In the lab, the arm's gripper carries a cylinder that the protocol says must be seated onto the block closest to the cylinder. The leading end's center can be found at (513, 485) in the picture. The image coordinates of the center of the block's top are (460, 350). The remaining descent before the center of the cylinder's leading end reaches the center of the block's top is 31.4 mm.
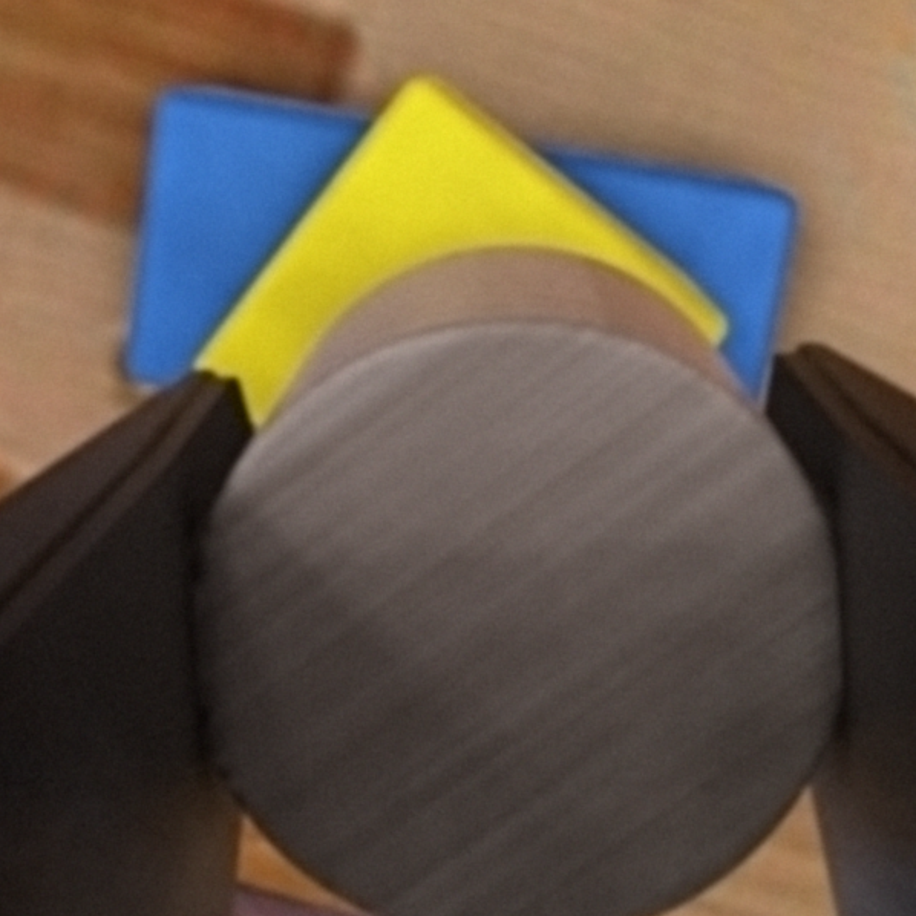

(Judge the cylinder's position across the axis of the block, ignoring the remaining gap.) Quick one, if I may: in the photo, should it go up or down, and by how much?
Up, 3.3 mm

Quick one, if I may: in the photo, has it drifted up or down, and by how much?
Down, 3.3 mm

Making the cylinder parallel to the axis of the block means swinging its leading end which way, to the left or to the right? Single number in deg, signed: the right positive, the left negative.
0

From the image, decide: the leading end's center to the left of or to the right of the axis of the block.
Right

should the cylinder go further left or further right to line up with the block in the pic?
further left

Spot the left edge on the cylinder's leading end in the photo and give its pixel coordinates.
(270, 486)

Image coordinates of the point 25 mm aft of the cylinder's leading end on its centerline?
(516, 620)

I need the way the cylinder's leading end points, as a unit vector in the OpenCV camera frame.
[-0.01, -0.22, 0.97]

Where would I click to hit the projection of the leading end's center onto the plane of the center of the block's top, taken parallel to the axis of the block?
(507, 390)
